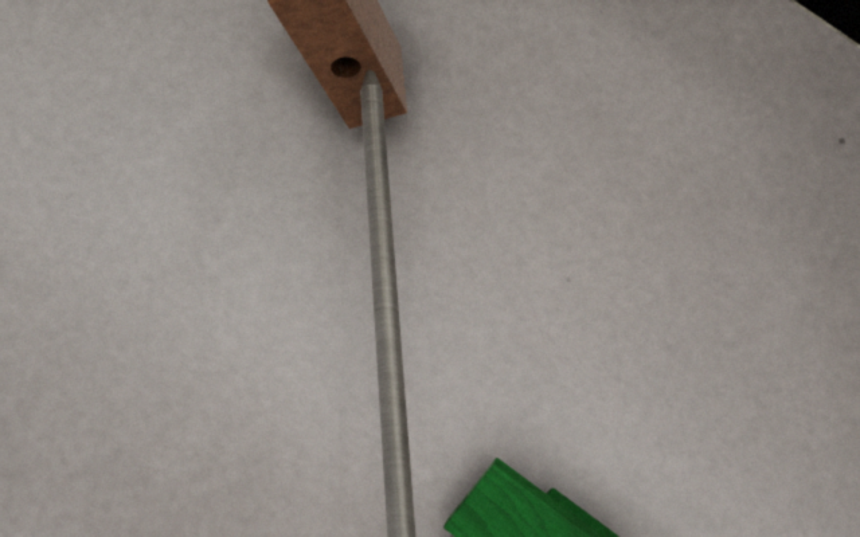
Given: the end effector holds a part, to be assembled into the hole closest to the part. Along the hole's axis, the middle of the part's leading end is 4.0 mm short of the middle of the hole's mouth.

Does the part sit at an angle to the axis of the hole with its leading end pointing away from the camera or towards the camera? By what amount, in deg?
1 degree away
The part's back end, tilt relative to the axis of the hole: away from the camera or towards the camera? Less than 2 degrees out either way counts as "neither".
neither
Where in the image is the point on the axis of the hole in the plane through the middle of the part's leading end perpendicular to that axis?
(346, 78)
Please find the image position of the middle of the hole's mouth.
(345, 67)
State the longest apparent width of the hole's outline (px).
30
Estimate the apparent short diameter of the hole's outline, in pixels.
20
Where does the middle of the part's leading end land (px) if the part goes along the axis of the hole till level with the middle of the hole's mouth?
(369, 61)
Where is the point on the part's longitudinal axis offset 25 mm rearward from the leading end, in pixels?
(374, 143)
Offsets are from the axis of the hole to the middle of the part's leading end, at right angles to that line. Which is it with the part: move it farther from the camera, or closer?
Move it farther from the camera, 1.8 mm.
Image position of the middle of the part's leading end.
(370, 72)
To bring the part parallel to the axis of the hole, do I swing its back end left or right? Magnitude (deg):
0 degrees
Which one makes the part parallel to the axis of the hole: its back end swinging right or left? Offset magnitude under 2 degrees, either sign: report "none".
none
